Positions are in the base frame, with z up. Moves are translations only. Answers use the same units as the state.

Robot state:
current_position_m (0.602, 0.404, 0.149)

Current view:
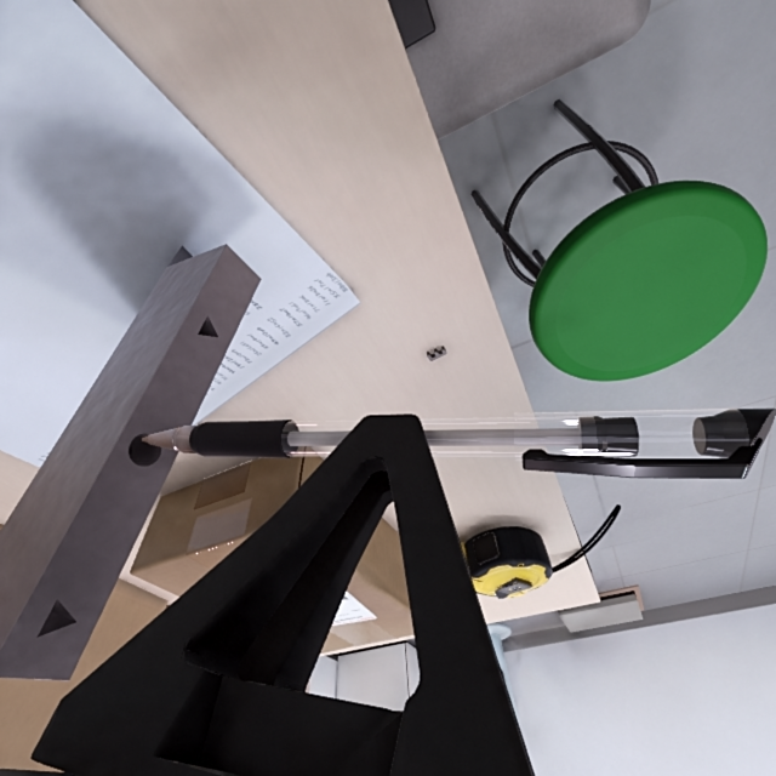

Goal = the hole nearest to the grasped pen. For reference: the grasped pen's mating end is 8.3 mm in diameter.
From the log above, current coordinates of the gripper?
(0.602, 0.404, 0.149)
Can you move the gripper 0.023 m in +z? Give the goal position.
(0.602, 0.404, 0.172)
